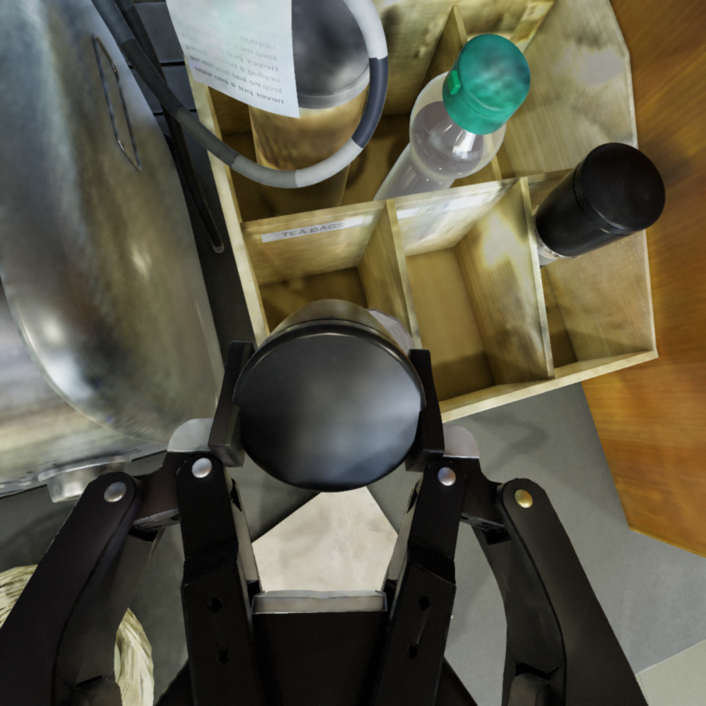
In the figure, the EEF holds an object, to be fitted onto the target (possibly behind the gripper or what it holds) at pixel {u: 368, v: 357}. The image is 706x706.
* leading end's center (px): (331, 354)
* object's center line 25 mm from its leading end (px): (331, 379)
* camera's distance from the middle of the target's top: 17.1 cm
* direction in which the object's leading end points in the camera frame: [-0.06, -0.37, 0.93]

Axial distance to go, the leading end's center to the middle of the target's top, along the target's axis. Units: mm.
Hard to tell from nearly end-on: roughly 0 to 17 mm. A side view would settle it.
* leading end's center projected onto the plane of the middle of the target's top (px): (329, 358)

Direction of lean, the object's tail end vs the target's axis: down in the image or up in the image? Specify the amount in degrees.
30° down

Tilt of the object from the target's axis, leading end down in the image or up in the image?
up

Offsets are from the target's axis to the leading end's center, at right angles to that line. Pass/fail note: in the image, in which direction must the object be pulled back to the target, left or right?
Right

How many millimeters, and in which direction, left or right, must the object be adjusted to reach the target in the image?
18.9 mm, right

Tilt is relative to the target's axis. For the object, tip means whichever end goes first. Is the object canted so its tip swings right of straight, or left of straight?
Right

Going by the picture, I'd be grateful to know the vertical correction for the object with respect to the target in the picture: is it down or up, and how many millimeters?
Up, 1.1 mm

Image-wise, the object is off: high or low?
Low
